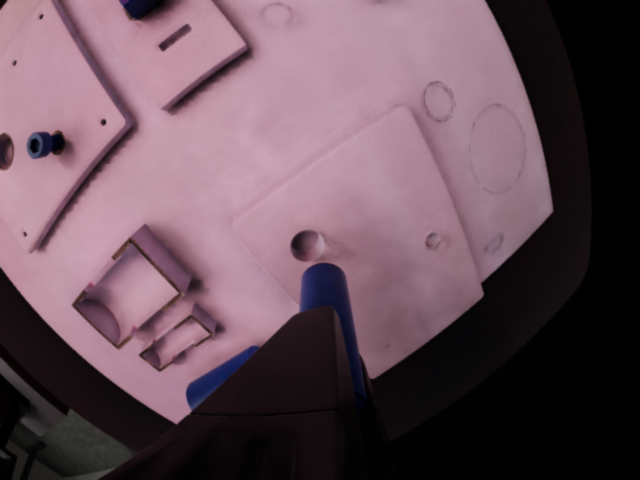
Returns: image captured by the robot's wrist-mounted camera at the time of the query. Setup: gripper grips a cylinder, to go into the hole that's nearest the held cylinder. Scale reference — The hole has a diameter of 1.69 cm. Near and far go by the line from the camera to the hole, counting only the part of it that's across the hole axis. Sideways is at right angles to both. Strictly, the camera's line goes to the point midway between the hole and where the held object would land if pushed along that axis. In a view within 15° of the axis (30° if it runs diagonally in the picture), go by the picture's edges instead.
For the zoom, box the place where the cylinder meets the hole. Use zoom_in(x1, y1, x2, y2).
zoom_in(230, 170, 400, 340)
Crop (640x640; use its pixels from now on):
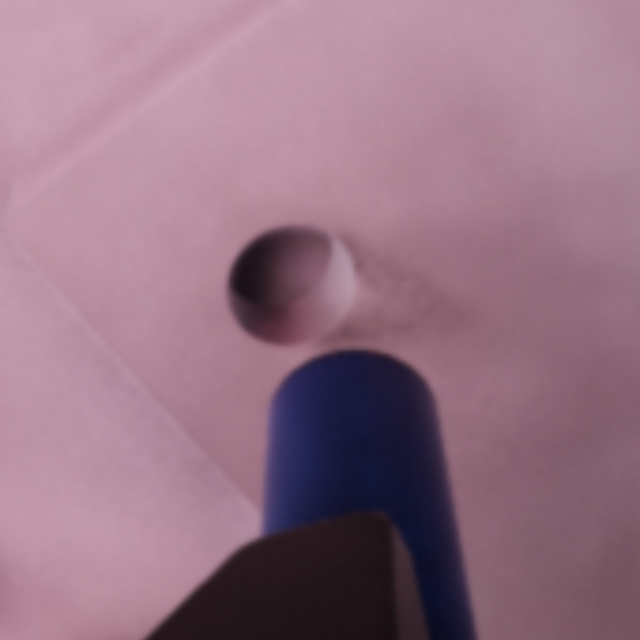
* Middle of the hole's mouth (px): [291, 287]
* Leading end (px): [353, 419]
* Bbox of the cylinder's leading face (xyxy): [267, 346, 437, 485]
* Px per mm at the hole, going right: 7.6
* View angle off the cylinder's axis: 35°
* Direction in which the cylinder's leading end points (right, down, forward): [-0.02, -0.45, 0.90]
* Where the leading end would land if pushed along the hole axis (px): [274, 253]
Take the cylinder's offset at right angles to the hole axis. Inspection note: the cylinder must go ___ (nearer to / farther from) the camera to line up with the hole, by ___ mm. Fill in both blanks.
Farther from, 5.3 mm
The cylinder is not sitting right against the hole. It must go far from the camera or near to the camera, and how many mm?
Far from the camera, by 5.3 mm.
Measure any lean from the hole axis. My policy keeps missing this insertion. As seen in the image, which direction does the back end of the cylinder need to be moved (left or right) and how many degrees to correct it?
Right, 13 degrees
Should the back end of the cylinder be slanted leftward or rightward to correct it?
It should be slanted rightward.
